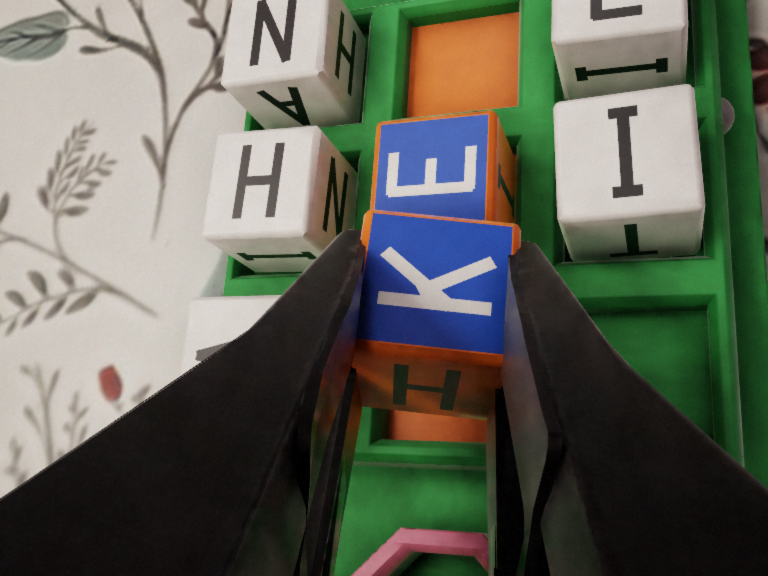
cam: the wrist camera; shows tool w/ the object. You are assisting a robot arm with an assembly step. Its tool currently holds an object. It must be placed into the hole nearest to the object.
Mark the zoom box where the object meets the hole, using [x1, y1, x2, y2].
[270, 210, 610, 550]
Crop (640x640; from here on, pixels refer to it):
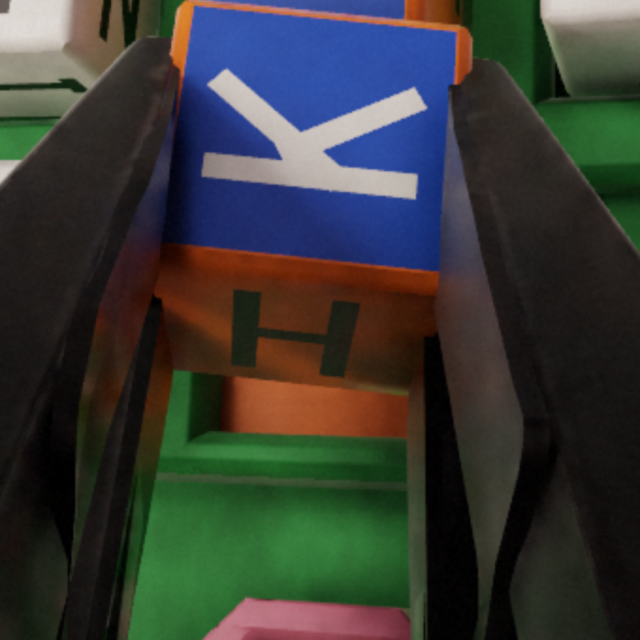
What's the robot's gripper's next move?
Tilt the object's rear end 19 degrees left and 11 degrees toward the bottom of the picture, pivoting on its leading end. Shift the object 2 mm left. Then guide it straight in.
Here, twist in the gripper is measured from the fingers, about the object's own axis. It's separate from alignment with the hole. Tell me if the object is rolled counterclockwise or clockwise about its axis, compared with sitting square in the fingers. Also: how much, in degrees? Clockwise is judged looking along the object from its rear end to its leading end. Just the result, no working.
Clockwise, 1 degree
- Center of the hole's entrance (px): [327, 305]
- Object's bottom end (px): [297, 262]
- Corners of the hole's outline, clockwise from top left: [208, 178], [465, 171], [461, 448], [190, 439]
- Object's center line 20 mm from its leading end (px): [313, 132]
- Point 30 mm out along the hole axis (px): [215, 222]
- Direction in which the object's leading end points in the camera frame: [0.00, 0.48, 0.88]
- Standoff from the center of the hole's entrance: 17 mm
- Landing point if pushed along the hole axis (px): [350, 304]
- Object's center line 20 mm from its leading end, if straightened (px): [212, 193]
